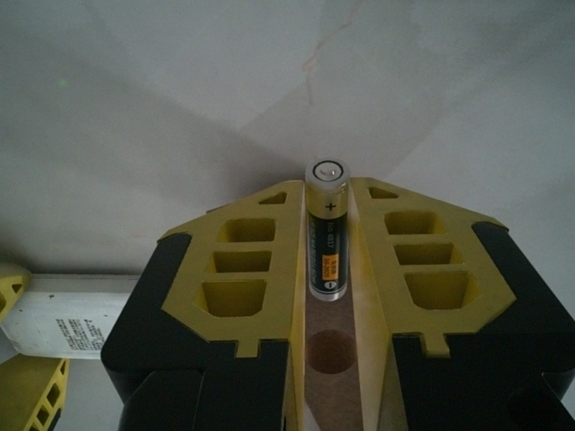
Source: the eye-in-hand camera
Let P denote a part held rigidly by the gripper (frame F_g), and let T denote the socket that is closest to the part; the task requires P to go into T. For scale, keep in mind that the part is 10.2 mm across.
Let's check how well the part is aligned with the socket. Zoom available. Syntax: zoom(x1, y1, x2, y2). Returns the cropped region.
zoom(160, 131, 460, 431)
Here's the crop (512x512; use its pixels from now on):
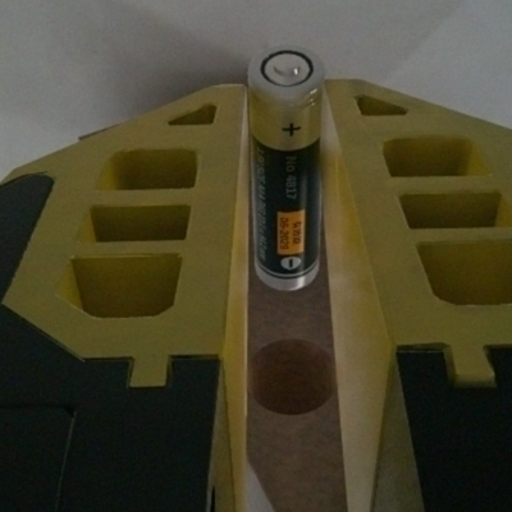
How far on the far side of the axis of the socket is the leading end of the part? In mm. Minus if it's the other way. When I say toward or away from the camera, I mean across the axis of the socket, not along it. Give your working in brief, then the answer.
Leading end at (286, 267), socket at (291, 375)
Gap along the axis ≈ 25.1 mm
Pushed straight in, it lands at (291, 360)
Its miss has a component of 14.9 px to the far side
Scale that way ≈ 4.72 px/mm
Offset = 14.9 / 4.72 = 3.2 mm
Answer: 3.2
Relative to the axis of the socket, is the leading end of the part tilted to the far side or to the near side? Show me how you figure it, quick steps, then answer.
Leading end at (286, 267)
30 mm back along its center line: (286, 139)
If it were straight, that would be at (280, 127)
The difference has a component of 11.7 px to the near side
At about 4.71 px/mm, that's 11.7 / 4.71 = 2.5 mm
Its back end leans asin(2.5 / 30) = 5° that way, so its leading end points to the far side
Answer: Far side
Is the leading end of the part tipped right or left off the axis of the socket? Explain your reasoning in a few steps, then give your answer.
Leading end at (286, 267)
30 mm back along its center line: (286, 139)
If it were straight, that would be at (280, 127)
The difference has a component of 6.2 px right
At about 7.12 px/mm, that's 6.2 / 7.12 = 0.9 mm
Its back end leans asin(0.9 / 30) = 2° that way, so its leading end points left
Answer: Left
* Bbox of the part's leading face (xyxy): [255, 242, 318, 293]
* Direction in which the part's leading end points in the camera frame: [0.05, 0.68, 0.73]
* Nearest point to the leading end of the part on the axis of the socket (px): (286, 282)
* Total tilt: 5 deg
